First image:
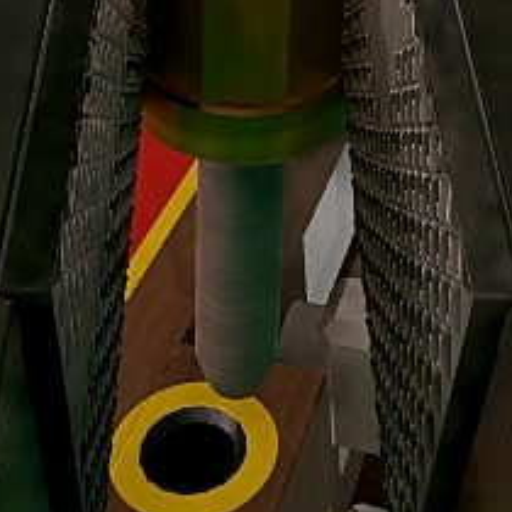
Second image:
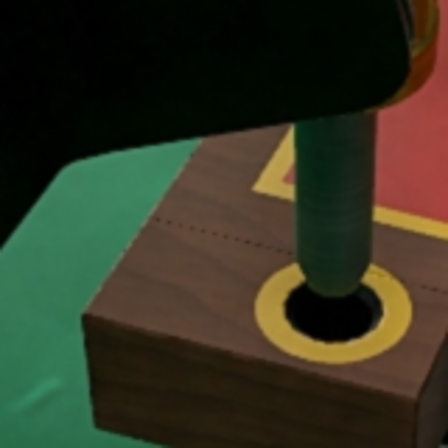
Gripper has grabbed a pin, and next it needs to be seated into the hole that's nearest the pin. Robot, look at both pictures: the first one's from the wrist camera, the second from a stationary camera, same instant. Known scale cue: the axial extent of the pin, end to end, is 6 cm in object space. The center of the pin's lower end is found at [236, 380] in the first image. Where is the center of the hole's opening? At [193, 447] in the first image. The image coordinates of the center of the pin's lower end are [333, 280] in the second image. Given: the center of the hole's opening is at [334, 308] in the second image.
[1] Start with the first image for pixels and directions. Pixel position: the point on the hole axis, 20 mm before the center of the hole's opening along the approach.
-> [168, 237]

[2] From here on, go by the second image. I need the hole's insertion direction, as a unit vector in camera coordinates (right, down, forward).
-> [-0.13, 0.71, 0.69]

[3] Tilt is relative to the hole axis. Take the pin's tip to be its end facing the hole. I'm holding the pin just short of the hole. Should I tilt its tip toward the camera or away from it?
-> Toward the camera.

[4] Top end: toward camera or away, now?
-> toward

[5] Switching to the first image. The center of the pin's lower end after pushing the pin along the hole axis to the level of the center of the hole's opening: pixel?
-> [242, 445]

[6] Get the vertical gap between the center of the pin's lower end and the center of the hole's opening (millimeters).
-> 6.6 mm

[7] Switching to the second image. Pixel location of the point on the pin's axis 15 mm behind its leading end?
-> [335, 144]

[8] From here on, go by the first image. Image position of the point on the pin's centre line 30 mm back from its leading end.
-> [245, 24]

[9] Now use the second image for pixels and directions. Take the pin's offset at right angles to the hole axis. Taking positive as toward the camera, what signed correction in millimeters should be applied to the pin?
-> -3.8 mm

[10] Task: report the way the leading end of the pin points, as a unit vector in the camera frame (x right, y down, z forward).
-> [-0.14, 0.64, 0.76]

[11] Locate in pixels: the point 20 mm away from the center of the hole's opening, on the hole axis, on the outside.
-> [337, 118]

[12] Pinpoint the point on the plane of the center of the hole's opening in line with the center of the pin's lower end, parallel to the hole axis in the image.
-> [332, 339]

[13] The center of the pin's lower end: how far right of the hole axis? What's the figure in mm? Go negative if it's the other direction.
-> -0.1
